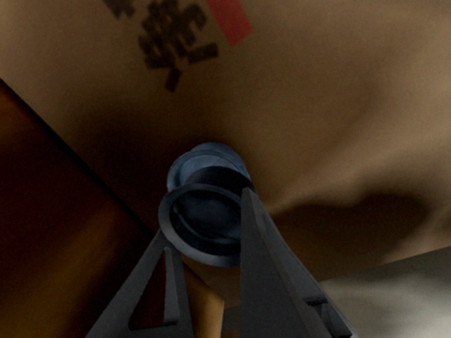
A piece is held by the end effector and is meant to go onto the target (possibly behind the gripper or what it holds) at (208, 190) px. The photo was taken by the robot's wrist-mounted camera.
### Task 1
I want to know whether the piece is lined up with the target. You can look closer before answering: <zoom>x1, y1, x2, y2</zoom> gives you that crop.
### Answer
<zoom>130, 100, 310, 280</zoom>
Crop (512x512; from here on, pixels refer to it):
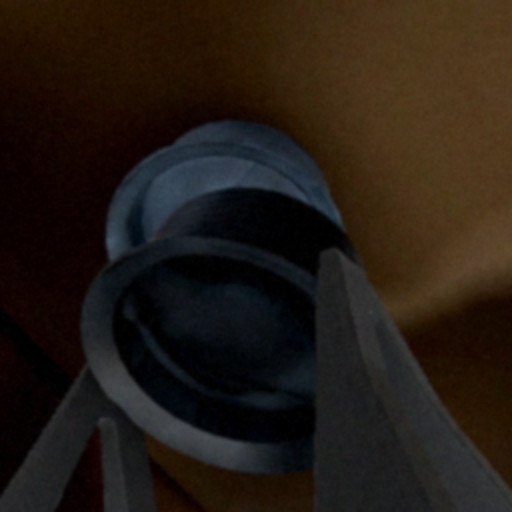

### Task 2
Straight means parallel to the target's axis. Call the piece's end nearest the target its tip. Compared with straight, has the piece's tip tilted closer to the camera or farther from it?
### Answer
Closer to the camera.

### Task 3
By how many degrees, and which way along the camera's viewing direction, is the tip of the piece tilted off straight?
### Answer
5° toward the camera

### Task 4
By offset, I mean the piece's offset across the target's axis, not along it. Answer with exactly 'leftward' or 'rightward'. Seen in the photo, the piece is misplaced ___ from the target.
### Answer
rightward

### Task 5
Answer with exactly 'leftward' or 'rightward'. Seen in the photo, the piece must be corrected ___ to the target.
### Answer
leftward

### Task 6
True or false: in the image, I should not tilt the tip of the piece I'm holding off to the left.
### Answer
False

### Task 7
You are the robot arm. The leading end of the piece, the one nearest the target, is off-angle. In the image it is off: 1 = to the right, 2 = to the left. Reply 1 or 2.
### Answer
1

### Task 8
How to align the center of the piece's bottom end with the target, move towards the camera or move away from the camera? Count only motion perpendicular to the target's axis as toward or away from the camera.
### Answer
Towards

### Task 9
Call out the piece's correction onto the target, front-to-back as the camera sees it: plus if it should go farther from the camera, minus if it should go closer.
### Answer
-2.4 mm

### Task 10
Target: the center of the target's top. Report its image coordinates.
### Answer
(224, 256)

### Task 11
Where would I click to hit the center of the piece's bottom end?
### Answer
(259, 282)

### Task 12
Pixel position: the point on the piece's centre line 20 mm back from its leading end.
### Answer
(241, 327)

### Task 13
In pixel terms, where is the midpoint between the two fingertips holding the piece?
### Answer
(211, 319)

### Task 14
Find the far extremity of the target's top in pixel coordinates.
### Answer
(202, 346)

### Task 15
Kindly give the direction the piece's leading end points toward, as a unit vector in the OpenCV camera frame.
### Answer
[0.22, -0.46, 0.86]

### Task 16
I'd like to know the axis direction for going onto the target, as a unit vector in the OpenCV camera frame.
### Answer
[0.09, -0.43, 0.90]

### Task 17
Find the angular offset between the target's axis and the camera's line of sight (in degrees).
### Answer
34 deg

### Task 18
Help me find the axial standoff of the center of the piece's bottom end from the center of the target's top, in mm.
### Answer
5.2 mm

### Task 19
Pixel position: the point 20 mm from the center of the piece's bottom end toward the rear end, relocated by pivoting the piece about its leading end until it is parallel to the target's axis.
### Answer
(250, 325)

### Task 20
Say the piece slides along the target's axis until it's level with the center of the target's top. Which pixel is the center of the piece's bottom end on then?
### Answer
(261, 272)
